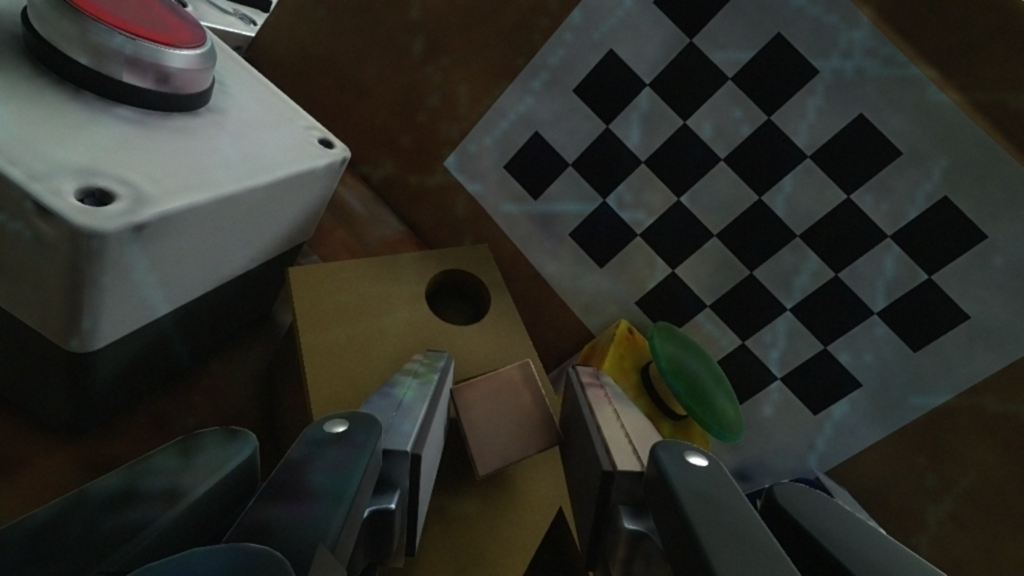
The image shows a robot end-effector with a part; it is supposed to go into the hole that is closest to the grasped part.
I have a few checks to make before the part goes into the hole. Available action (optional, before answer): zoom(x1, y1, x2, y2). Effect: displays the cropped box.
zoom(410, 306, 680, 576)
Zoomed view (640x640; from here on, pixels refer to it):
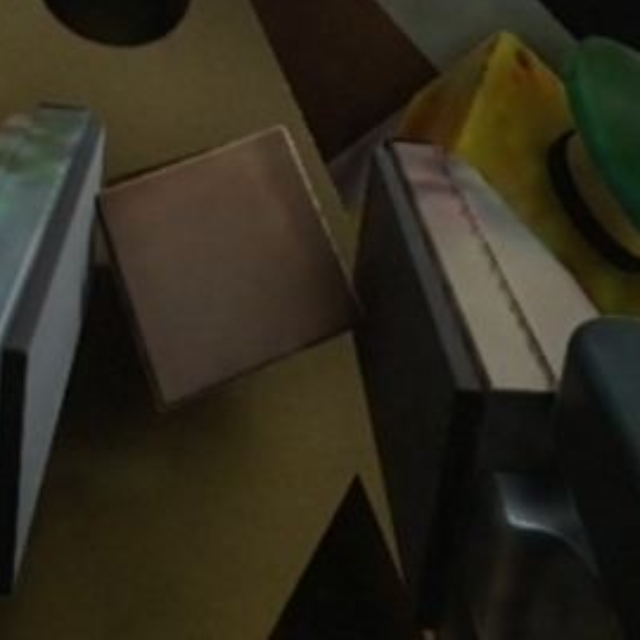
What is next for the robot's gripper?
Swing the part's rear end 13 deg to the right and 8 deg toward the top of the picture, pivoting on its leading end. Shift the part 0.2 cm to the right and 0.6 cm toward the top of the picture. Then slide it straight in.
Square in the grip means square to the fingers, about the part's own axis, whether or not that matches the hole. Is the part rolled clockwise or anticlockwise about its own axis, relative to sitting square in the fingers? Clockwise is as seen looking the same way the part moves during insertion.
anticlockwise
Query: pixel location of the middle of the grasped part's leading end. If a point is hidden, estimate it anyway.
[214, 285]
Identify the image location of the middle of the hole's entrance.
[217, 239]
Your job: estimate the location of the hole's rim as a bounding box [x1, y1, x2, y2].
[102, 133, 331, 365]
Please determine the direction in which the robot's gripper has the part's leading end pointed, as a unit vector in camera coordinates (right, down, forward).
[-0.09, 0.45, 0.89]
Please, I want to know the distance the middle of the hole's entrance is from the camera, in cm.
11.2 cm
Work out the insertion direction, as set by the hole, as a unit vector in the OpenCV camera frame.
[-0.32, 0.54, 0.78]
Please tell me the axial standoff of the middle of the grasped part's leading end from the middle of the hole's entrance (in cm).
0.4 cm
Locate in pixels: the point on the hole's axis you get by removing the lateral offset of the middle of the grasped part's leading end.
[227, 229]
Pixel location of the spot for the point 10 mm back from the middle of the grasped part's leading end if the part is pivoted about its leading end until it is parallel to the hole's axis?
[243, 259]
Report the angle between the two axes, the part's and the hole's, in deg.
15 deg
